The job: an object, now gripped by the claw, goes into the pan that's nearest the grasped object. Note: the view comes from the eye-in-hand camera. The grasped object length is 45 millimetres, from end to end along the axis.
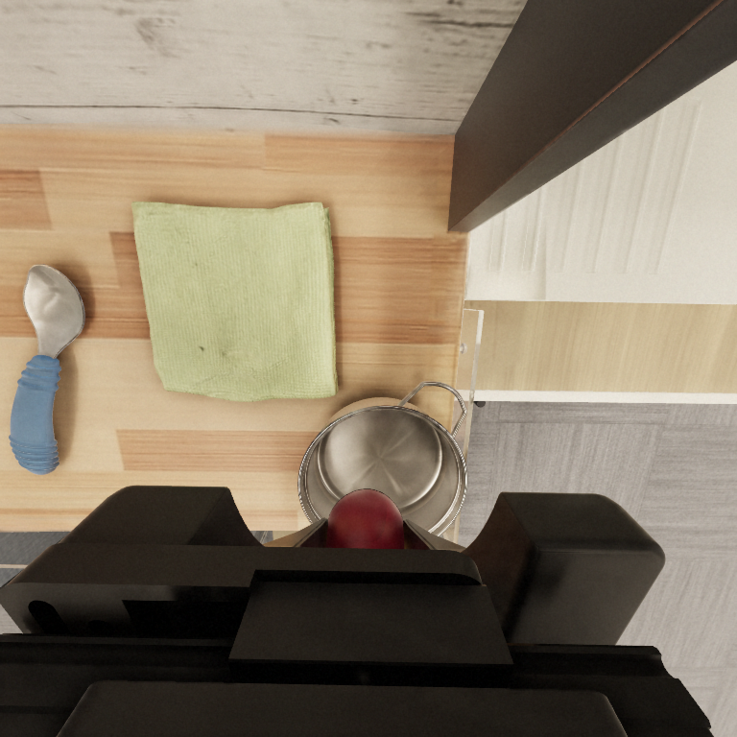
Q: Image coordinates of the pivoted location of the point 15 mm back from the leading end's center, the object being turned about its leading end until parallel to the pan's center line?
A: [364, 550]
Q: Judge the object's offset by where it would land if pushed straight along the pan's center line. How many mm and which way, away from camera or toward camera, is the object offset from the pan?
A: 16.1 mm away from the camera.
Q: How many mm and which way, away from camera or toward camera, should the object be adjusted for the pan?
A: 16.1 mm toward the camera.
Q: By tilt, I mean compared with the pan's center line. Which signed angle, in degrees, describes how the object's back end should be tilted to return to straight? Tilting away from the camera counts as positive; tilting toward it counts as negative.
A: +13°
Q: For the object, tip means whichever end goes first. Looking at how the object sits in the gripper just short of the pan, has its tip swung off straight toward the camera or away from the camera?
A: Its tip has swung 13° away from the camera.
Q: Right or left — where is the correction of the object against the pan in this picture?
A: Right
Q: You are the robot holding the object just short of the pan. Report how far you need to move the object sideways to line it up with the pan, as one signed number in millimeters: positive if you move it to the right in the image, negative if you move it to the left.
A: +11.2 mm
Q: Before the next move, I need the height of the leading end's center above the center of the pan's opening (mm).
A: 11.5 mm
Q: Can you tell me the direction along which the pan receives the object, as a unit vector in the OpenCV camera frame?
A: [-0.01, -0.24, 0.97]
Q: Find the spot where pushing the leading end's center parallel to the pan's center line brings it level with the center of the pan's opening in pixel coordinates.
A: [364, 511]
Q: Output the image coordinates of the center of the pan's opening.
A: [383, 487]
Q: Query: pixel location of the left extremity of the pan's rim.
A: [299, 490]
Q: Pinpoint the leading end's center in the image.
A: [364, 526]
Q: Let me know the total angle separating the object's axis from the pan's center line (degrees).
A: 13°
